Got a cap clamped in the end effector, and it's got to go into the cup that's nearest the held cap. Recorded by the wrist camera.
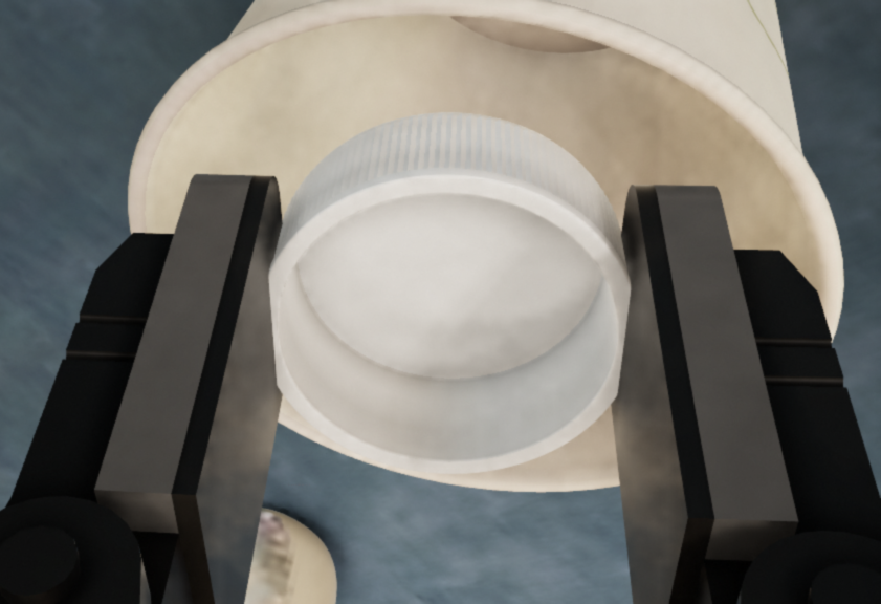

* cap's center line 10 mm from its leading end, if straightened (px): (428, 330)
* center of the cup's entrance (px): (463, 292)
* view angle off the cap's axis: 35°

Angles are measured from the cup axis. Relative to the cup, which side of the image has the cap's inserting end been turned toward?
Left

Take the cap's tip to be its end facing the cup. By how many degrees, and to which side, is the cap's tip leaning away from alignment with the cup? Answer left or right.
7 degrees, left
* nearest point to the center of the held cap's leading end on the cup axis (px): (449, 350)
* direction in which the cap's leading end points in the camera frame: [0.09, -0.60, 0.80]
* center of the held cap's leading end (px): (449, 251)
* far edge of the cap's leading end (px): (423, 375)

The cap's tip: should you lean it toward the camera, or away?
toward

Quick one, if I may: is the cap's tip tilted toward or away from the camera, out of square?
Away
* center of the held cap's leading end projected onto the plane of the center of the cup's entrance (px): (464, 192)

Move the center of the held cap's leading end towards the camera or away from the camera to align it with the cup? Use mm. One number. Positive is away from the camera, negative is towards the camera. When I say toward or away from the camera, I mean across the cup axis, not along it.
14.3

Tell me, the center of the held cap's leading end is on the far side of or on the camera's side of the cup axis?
camera's side
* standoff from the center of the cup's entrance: 8.2 mm
